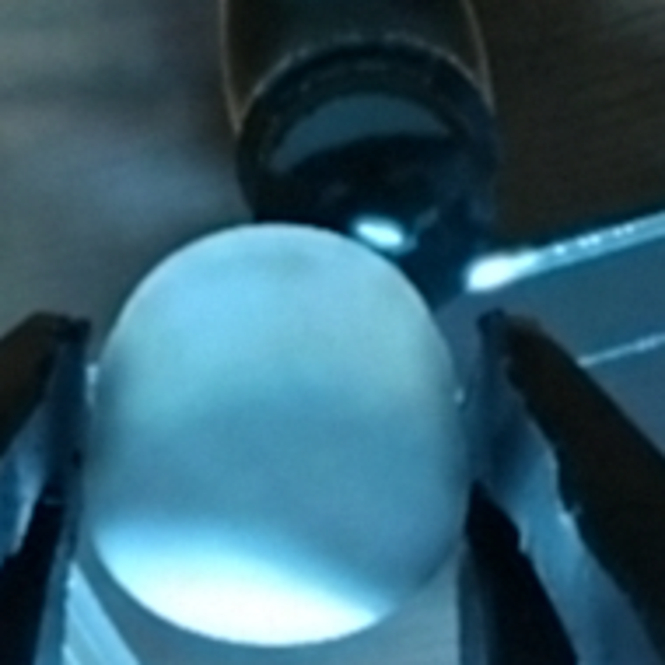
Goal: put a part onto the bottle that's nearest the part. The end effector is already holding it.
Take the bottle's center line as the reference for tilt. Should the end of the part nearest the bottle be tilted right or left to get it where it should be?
right
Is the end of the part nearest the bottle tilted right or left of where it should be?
left
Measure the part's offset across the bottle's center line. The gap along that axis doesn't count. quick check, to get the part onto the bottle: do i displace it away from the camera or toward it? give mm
toward the camera, 5.1 mm
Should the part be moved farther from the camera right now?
No
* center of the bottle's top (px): (375, 227)
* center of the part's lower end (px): (275, 364)
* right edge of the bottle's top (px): (496, 221)
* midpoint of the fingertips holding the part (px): (276, 371)
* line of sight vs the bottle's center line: 29 degrees
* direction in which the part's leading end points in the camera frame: [0.03, -0.36, 0.93]
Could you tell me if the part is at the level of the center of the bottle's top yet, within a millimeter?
no
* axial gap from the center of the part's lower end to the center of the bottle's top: 1.58 cm
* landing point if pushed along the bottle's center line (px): (279, 274)
